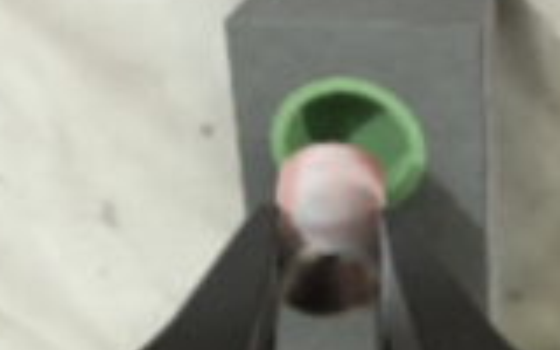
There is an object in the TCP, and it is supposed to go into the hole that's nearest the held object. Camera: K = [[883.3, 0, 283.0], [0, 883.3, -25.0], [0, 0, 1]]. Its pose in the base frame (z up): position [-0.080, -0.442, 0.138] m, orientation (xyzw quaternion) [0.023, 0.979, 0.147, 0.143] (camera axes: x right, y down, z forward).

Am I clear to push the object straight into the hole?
No. Tilt the object's back end 17 deg to the left and 10 deg nearer to the camera, pivoting on its leading end. Then push it straight in.
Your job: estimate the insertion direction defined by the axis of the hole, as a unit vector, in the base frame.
[0.00, 0.00, -1.00]
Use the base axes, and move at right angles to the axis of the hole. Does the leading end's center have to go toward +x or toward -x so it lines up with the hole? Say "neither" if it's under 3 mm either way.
neither
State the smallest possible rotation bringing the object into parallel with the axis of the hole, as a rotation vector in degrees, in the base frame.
[16, 11, 0]
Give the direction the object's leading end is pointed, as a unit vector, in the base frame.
[0.20, -0.27, -0.94]
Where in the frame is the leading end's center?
(331, 180)
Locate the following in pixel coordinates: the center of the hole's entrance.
(346, 147)
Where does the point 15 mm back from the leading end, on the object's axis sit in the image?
(331, 273)
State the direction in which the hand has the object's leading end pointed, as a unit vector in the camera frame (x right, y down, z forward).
[0.05, -0.54, 0.84]
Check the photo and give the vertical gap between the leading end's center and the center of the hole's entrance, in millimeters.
9.7 mm
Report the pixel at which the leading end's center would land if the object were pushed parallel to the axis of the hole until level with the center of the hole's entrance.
(346, 146)
